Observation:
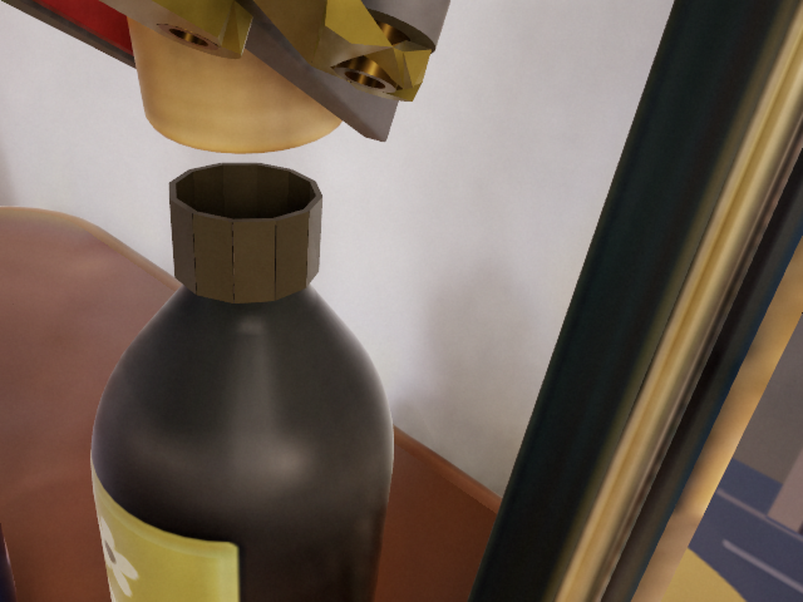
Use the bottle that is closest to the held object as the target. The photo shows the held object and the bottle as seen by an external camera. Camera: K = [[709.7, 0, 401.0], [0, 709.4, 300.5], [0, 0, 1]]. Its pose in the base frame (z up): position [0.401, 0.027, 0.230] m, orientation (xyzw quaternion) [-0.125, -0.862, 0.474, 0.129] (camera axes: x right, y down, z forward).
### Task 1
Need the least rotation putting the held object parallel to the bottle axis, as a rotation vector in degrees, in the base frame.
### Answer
[6, -5, 0]
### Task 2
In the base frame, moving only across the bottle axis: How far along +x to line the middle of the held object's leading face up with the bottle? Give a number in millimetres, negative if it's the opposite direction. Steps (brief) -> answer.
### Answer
Move right ≈ -0.7 mm, along [-0.99, 0.16, 0.00]
Move to the far side ≈ 6.4 mm, along [-0.16, -0.99, 0.00]
x: -0.7 × -0.99 + 6.4 × -0.16 = -0.3 mm
=> -0.3
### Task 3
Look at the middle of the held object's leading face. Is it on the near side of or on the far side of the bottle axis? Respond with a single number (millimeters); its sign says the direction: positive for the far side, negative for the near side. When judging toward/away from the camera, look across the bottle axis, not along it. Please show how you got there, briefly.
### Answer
Lower end at (249, 110), bottle at (246, 189)
Gap along the axis ≈ 18.8 mm
Pushed straight on, it lands at (249, 202)
Its miss has a component of 12.7 px to the near side
Scale that way ≈ 1.97 px/mm
Offset = 12.7 / 1.97 = 6.4 mm
=> -6.4
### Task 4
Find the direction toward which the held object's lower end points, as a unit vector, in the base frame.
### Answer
[-0.09, -0.11, -0.99]
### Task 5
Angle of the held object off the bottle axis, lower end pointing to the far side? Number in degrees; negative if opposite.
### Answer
7
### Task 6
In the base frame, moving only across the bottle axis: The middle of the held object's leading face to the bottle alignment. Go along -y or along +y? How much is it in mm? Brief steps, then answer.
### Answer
Move right ≈ -0.7 mm, along [-0.99, 0.16, 0.00]
Move to the far side ≈ 6.4 mm, along [-0.16, -0.99, 0.00]
y: -0.7 × 0.16 + 6.4 × -0.99 = -6.4 mm
=> -y, 6.4 mm
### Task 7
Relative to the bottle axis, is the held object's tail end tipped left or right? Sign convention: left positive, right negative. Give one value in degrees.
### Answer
4
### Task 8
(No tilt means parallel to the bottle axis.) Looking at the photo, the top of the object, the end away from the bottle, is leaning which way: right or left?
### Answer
left
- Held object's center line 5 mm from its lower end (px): (247, 84)
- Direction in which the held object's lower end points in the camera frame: [-0.06, 0.77, 0.63]
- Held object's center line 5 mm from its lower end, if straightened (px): (249, 83)
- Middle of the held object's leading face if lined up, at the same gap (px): (245, 99)
